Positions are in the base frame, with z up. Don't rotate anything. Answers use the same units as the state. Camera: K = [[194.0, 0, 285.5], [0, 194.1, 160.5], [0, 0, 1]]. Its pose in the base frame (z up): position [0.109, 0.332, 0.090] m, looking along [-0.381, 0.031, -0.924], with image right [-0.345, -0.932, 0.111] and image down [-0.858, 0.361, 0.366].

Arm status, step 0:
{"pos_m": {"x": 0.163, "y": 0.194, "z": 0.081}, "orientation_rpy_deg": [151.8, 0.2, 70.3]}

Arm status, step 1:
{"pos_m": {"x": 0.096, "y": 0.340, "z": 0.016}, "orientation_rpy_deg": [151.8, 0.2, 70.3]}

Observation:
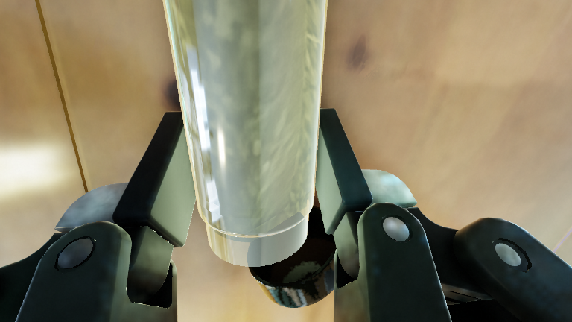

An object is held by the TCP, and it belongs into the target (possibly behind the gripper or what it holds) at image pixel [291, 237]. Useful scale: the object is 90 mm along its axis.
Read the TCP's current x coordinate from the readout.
0.096
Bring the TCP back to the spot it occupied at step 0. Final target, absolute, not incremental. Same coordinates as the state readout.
{"x": 0.163, "y": 0.194, "z": 0.081}
